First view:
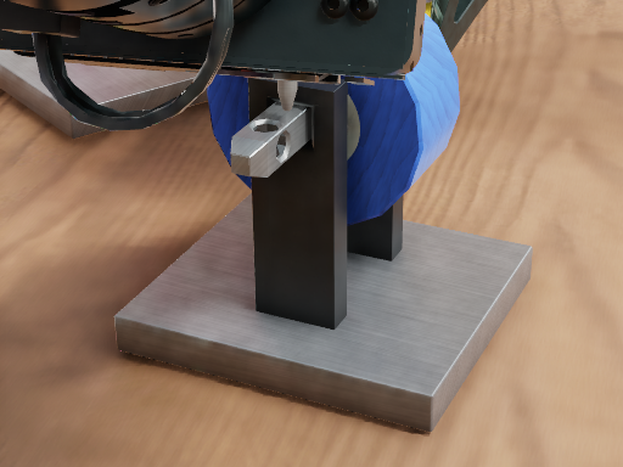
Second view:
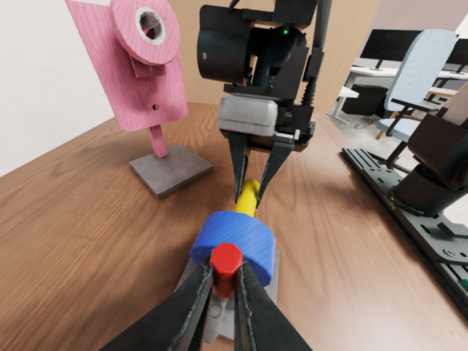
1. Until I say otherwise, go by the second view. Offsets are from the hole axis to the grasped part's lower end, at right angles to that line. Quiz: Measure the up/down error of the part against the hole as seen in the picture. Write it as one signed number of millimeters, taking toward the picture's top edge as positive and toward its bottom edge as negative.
+4.0 mm
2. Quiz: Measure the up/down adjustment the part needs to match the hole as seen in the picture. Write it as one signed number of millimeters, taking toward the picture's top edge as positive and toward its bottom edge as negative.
-4.0 mm
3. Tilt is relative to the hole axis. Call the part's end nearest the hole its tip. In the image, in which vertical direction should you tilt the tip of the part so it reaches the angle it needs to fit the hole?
Up
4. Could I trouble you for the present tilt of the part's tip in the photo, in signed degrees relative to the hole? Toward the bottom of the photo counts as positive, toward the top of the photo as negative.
+6°
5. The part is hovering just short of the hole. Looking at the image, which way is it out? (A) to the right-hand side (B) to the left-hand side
A
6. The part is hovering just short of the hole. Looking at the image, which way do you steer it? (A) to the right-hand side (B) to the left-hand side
B
